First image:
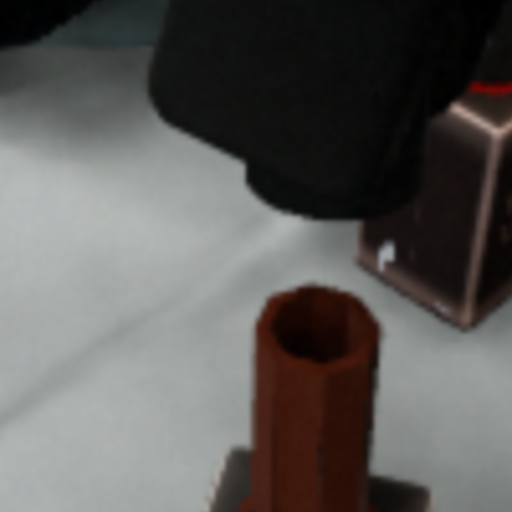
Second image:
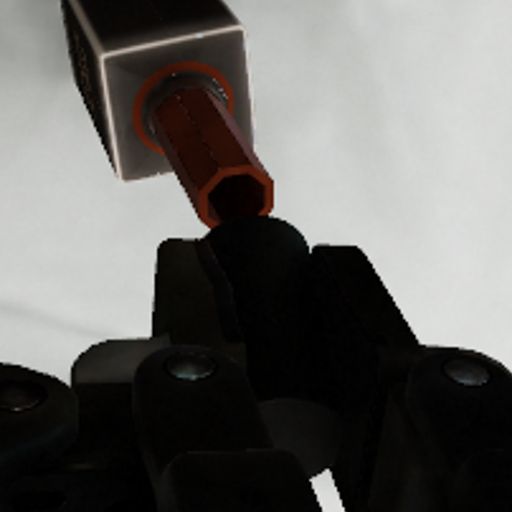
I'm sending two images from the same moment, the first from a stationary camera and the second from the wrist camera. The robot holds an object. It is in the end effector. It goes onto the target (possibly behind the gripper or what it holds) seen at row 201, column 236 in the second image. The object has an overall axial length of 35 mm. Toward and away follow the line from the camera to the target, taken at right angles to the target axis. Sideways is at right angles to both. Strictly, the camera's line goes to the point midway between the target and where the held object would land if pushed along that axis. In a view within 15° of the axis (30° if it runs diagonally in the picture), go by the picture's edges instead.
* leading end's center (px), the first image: [335, 180]
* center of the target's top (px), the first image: [317, 328]
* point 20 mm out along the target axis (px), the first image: [331, 161]
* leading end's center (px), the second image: [251, 260]
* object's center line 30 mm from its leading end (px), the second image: [274, 416]
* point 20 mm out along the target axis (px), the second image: [276, 271]
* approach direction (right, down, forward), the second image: [-0.13, -0.50, 0.86]
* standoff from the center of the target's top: 16.1 mm
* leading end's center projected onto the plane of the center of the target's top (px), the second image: [220, 204]
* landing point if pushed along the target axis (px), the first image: [324, 310]

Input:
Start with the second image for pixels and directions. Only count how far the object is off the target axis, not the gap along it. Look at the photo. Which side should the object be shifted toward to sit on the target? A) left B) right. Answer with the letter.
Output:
B

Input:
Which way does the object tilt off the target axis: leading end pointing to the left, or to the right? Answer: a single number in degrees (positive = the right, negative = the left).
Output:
12.6

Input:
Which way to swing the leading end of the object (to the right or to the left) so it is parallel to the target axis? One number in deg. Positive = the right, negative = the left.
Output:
-12.6
